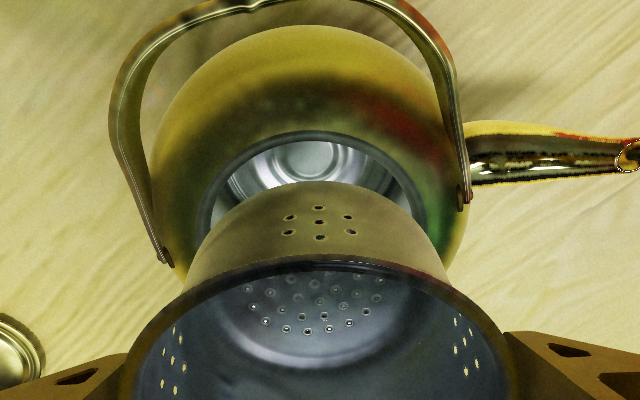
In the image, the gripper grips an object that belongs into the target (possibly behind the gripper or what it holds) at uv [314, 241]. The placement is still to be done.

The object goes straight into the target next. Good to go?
Not yet. Move the object 6 mm further from the camera. Then slide it straight in.
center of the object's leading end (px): (316, 282)
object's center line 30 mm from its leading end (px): (320, 369)
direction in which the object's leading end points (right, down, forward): [-0.04, -0.44, 0.90]
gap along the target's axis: 31 mm
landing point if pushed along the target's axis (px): (313, 226)
